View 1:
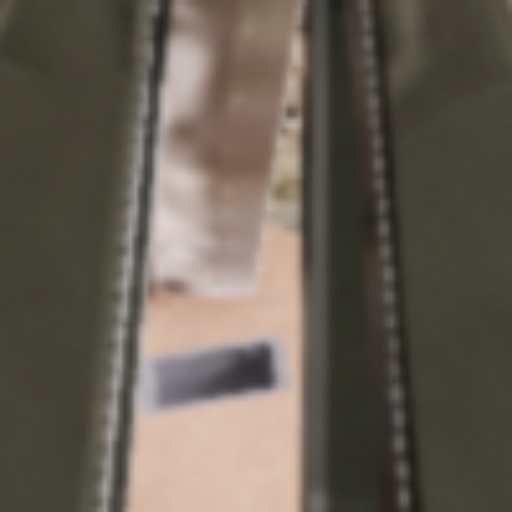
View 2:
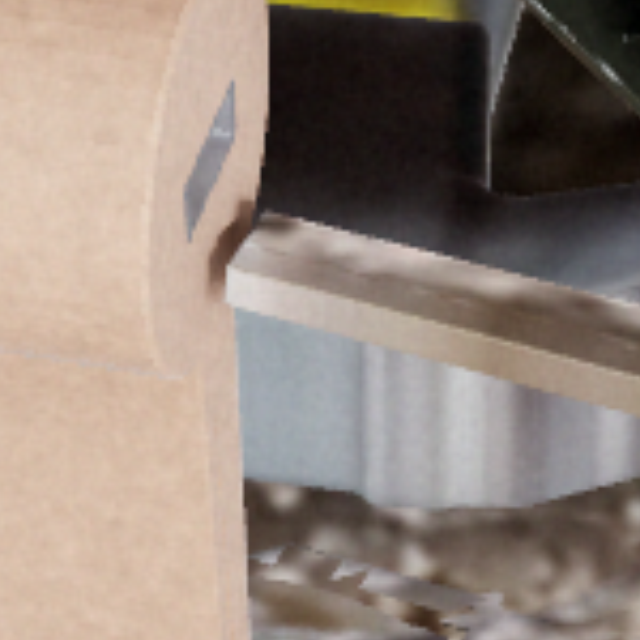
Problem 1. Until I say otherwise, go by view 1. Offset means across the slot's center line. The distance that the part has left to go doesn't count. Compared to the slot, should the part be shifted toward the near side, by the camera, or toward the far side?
Toward the near side, 9.7 mm.

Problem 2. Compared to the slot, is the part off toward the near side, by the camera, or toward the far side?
Toward the far side, 9.7 mm.

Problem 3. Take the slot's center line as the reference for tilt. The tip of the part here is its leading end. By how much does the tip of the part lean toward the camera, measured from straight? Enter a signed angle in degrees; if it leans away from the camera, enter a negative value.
3°

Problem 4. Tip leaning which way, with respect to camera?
Toward the camera.

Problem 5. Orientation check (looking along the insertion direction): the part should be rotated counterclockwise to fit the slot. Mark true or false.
True

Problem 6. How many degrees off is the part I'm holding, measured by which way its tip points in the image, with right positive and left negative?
-6°
